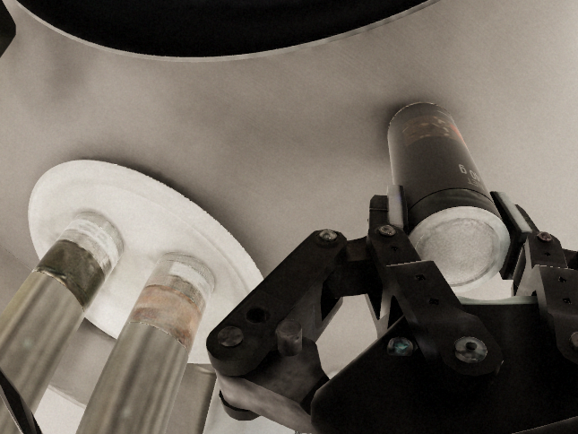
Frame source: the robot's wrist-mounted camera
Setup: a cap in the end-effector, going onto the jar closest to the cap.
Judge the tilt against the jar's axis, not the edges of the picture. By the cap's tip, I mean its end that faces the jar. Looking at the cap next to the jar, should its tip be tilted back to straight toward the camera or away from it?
Its tip should be tilted back toward the camera.
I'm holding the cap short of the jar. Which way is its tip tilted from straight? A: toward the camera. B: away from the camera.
B
